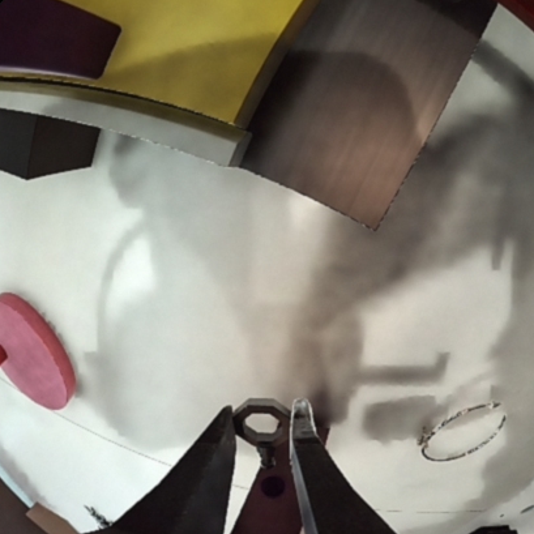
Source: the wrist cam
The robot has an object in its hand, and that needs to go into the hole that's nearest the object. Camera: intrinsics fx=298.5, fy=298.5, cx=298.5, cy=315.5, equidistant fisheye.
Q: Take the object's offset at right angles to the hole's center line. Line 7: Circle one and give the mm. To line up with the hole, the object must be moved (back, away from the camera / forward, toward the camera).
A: Forward, toward the camera, 7 mm
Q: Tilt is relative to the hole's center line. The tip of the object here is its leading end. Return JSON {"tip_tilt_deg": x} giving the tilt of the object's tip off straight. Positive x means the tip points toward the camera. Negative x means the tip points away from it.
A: {"tip_tilt_deg": 6}
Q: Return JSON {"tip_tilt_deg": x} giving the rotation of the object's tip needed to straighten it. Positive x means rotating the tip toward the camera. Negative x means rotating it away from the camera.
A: {"tip_tilt_deg": -6}
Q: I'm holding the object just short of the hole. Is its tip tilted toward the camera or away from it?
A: Toward the camera.
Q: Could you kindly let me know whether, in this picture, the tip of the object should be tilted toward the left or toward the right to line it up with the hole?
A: The tip should be tilted toward the right.
